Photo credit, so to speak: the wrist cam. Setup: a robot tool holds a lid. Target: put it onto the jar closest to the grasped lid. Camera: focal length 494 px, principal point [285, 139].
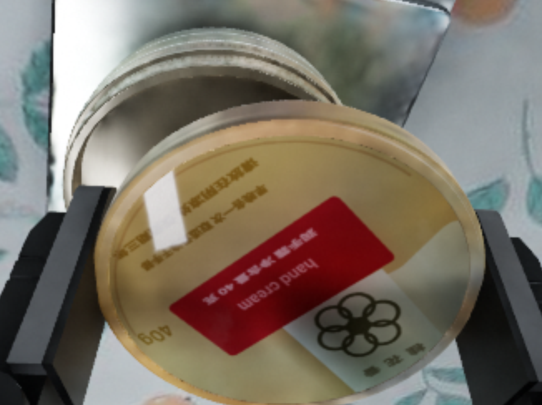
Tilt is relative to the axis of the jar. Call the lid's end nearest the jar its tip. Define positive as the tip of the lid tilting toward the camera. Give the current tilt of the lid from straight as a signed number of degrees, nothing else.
-3.6
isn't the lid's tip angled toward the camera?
no
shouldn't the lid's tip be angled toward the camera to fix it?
yes
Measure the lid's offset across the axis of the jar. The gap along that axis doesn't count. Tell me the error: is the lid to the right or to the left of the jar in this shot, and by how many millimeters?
To the right, 14.7 millimeters
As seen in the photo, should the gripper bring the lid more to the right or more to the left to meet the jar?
It should bring it more to the left.
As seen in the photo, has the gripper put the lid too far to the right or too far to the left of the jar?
It has put it too far to the right.
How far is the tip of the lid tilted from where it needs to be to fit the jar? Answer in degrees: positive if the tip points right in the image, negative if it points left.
+4.6°
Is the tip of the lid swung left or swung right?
It's swung right.
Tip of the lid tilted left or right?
Right
